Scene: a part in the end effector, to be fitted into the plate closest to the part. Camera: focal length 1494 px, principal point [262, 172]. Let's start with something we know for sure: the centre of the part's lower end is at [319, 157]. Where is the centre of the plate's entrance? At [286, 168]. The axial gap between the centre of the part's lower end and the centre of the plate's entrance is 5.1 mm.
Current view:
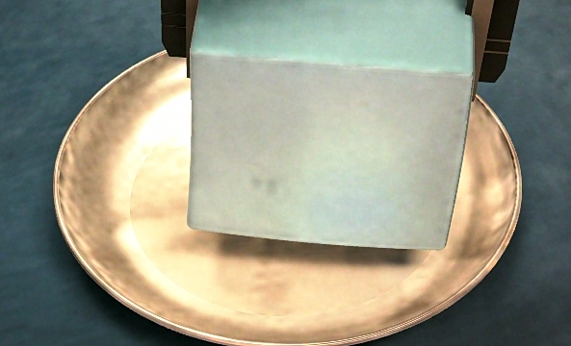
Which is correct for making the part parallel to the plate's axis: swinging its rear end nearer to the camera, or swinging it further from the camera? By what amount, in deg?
Further, 3°

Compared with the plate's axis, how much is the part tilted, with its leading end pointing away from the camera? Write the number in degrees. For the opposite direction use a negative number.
3

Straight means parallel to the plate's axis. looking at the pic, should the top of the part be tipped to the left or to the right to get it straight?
left

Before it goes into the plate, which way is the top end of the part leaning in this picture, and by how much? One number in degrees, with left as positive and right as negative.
-2°

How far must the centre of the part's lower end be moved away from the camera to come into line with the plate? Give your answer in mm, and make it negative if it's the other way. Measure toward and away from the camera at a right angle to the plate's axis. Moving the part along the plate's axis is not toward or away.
0.5
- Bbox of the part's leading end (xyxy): [182, 68, 444, 256]
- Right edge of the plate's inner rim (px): [515, 171]
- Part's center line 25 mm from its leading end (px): [324, 94]
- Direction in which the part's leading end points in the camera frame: [-0.03, 0.69, 0.72]
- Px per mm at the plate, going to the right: 3.4
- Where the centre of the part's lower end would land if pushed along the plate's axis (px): [319, 170]
